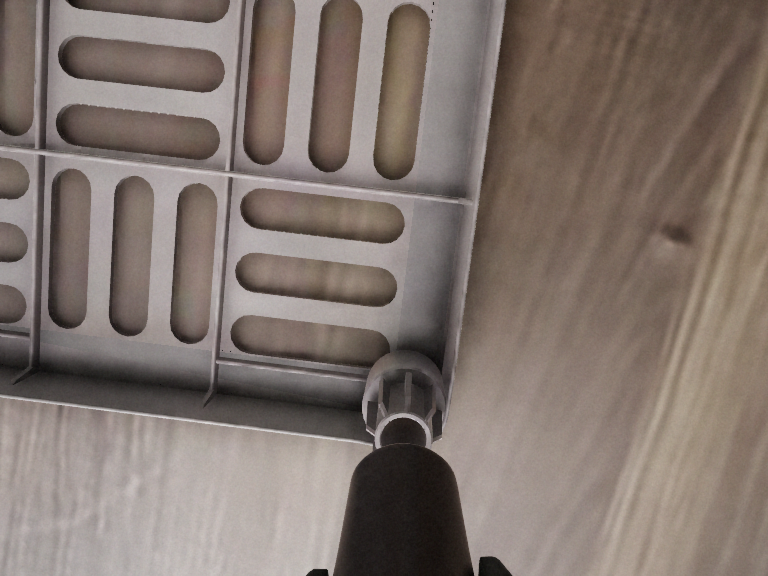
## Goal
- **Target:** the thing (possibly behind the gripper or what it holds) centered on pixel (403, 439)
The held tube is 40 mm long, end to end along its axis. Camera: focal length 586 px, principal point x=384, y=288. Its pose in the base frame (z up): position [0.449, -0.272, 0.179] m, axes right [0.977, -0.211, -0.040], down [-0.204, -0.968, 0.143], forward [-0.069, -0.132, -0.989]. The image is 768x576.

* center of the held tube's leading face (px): x=403, y=484
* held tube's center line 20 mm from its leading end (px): x=403, y=558
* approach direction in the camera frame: [0.04, -0.14, 0.99]
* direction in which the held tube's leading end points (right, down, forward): [0.03, -0.36, 0.93]
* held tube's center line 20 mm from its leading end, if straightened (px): x=402, y=537
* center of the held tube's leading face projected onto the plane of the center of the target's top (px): x=404, y=447

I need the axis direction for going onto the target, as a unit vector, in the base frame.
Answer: [0.00, 0.00, -1.00]

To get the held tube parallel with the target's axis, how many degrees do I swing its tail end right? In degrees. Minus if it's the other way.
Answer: -1

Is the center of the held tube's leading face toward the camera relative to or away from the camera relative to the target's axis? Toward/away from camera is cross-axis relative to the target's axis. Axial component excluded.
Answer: away

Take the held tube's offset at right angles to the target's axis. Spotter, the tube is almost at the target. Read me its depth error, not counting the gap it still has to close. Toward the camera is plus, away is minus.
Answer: -2.1 mm

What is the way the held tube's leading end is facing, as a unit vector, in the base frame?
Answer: [0.04, 0.22, -0.98]

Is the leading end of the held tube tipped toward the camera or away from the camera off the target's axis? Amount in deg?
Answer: toward, 13 degrees

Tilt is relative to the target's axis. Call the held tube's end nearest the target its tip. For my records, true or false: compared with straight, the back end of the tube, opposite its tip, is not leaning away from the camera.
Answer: False

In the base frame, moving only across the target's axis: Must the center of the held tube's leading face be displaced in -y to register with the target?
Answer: no
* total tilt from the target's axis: 13 degrees
